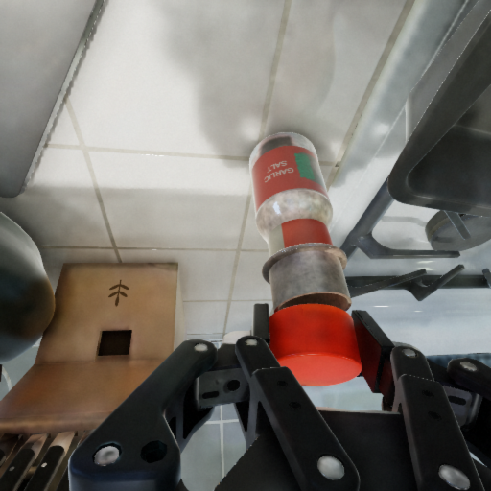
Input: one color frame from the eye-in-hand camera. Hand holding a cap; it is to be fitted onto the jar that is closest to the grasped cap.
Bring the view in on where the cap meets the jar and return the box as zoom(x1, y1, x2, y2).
zoom(220, 240, 390, 410)
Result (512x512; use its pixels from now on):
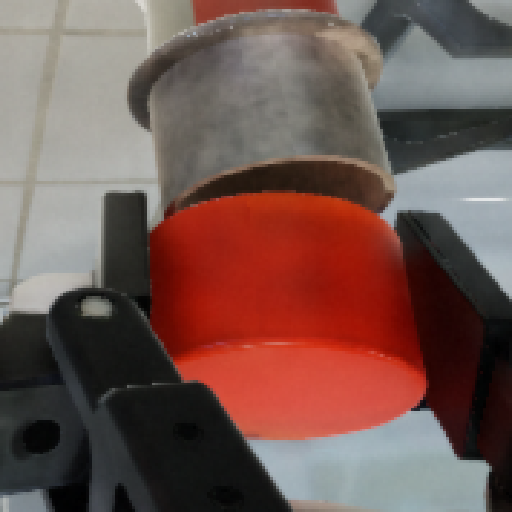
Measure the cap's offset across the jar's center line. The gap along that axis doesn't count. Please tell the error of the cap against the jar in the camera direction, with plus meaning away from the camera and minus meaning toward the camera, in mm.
+7.5 mm
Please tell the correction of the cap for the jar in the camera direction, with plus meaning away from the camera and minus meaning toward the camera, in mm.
-7.5 mm
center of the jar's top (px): [278, 208]
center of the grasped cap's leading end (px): [267, 255]
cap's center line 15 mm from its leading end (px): [275, 343]
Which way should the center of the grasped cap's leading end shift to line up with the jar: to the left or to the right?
right
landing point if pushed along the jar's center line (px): [262, 228]
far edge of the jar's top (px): [285, 249]
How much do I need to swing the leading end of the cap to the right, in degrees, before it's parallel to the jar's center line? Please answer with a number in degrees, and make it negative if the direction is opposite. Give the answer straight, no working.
-5.0
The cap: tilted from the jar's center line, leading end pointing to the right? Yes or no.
yes
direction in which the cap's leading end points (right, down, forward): [0.04, -0.77, 0.64]
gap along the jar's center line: 4.7 mm
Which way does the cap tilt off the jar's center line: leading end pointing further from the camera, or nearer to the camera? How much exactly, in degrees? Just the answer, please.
6.4° further
